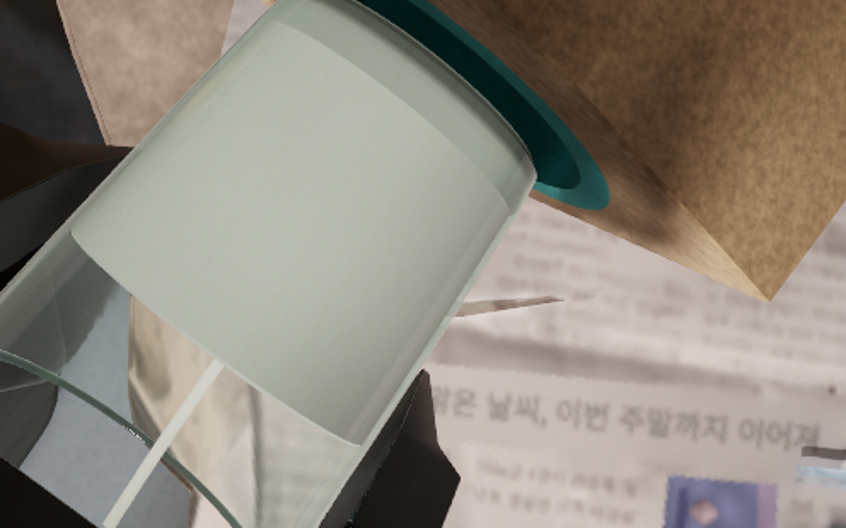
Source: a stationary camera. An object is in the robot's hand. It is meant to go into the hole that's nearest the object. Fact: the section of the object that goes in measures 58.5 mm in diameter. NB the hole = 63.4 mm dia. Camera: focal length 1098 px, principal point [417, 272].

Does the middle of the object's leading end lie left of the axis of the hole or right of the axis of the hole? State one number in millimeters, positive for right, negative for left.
0
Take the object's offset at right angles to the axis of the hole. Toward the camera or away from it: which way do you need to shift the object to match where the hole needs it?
Toward
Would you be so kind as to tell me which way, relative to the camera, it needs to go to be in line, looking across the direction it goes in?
Toward the camera
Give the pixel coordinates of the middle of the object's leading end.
[418, 82]
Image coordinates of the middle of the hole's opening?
[428, 73]
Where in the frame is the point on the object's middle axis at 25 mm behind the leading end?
[329, 196]
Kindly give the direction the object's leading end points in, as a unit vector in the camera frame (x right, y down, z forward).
[0.61, -0.79, 0.06]
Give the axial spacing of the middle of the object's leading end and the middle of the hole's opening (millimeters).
2 mm
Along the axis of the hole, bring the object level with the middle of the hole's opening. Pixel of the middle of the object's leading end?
[424, 74]
